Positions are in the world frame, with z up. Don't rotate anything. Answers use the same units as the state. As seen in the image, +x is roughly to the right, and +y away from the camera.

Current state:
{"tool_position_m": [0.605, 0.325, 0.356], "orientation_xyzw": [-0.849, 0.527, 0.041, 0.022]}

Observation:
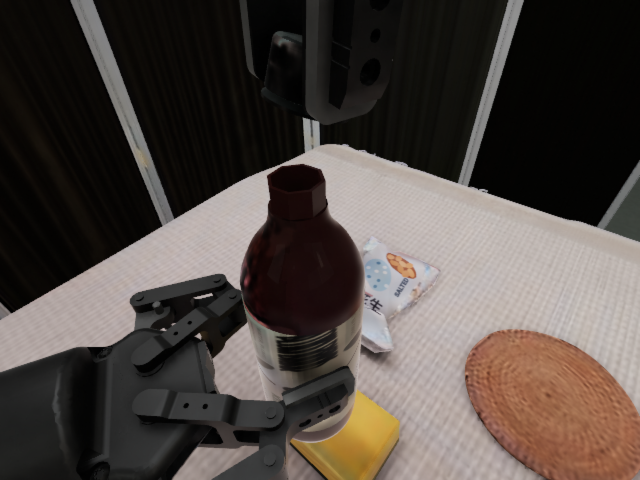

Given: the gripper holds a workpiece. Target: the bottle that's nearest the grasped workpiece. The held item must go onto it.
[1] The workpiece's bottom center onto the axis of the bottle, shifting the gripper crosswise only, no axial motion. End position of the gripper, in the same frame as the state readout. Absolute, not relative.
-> [0.600, 0.331, 0.356]
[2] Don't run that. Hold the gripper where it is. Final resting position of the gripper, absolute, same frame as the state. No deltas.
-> [0.605, 0.325, 0.356]
